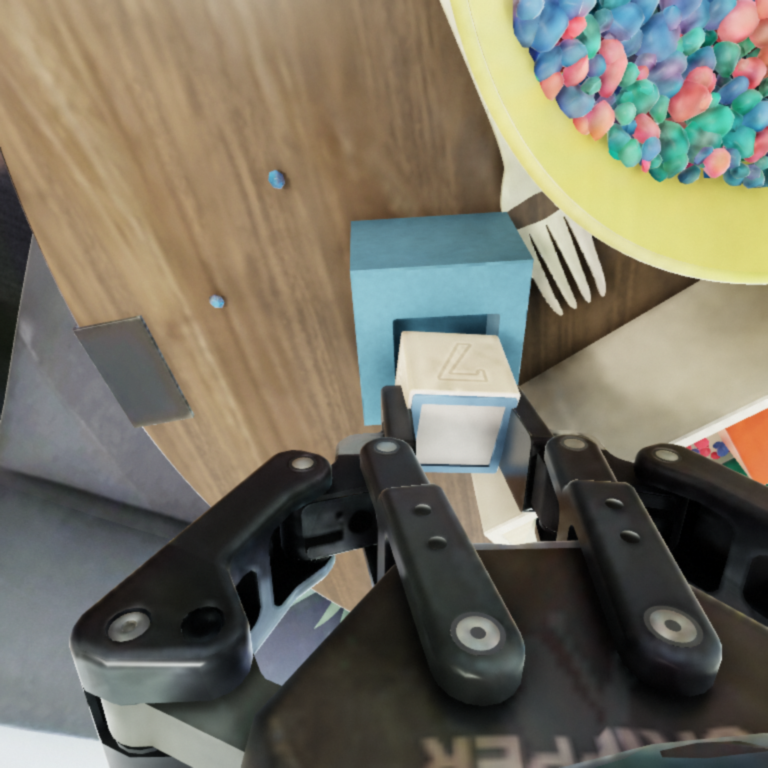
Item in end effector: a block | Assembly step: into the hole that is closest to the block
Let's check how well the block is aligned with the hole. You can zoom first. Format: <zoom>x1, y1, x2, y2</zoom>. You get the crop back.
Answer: <zoom>370, 270, 570, 470</zoom>
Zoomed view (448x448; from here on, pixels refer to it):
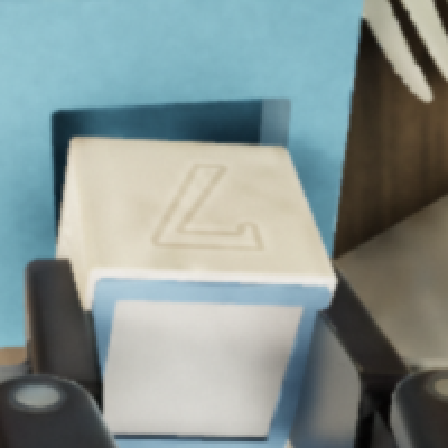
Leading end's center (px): x=163, y=227
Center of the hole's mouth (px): x=168, y=202
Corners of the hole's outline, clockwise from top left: x=50, y=110, x=292, y=95, x=275, y=284, x=58, y=297
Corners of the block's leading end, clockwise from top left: x=69, y=133, x=288, y=142, x=245, y=311, x=48, y=306
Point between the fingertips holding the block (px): x=174, y=315
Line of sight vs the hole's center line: 36°
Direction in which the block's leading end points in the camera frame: [-0.06, -0.62, 0.78]
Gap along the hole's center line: 7 mm
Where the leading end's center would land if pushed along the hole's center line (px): x=157, y=200
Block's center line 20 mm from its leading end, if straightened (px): x=181, y=319
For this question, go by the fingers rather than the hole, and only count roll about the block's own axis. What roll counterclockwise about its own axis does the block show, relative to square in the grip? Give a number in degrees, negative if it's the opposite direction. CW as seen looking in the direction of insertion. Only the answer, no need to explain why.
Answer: -4
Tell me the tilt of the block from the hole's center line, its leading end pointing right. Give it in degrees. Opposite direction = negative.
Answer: -1
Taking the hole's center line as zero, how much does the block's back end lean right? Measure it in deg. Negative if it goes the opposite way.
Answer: 1
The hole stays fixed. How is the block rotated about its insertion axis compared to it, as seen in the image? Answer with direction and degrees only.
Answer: clockwise 8 degrees
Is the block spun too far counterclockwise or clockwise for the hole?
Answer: Clockwise
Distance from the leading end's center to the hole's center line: 2 mm
